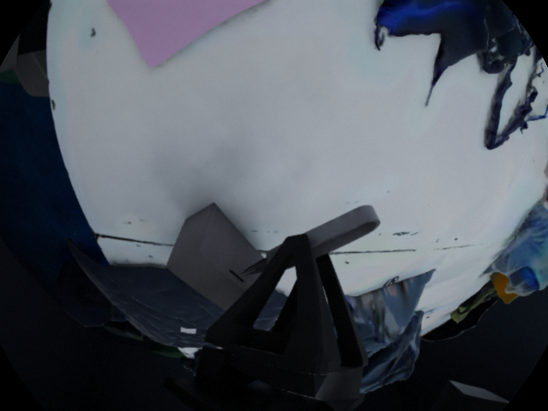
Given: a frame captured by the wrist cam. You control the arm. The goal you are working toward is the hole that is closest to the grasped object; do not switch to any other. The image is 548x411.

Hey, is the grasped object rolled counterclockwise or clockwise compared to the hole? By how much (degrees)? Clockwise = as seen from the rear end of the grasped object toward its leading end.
15° counterclockwise

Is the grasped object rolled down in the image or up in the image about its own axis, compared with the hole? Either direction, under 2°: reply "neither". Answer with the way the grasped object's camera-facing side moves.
down

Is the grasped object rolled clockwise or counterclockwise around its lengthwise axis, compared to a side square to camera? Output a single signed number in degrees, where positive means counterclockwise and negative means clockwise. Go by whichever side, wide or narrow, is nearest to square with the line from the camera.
-29

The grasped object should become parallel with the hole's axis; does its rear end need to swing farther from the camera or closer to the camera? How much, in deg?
9° farther

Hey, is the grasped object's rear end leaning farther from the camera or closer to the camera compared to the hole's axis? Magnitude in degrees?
9° closer

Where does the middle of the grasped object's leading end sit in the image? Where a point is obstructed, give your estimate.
(242, 275)

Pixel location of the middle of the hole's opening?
(236, 276)

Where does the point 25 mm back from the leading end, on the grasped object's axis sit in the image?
(267, 264)

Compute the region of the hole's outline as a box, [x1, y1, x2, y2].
[229, 268, 243, 283]

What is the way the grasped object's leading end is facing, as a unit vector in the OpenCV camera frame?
[-0.81, 0.45, 0.38]

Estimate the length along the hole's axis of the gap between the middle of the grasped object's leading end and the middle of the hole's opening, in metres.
0.0049

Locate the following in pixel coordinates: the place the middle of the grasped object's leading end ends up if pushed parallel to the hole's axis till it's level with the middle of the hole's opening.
(237, 276)
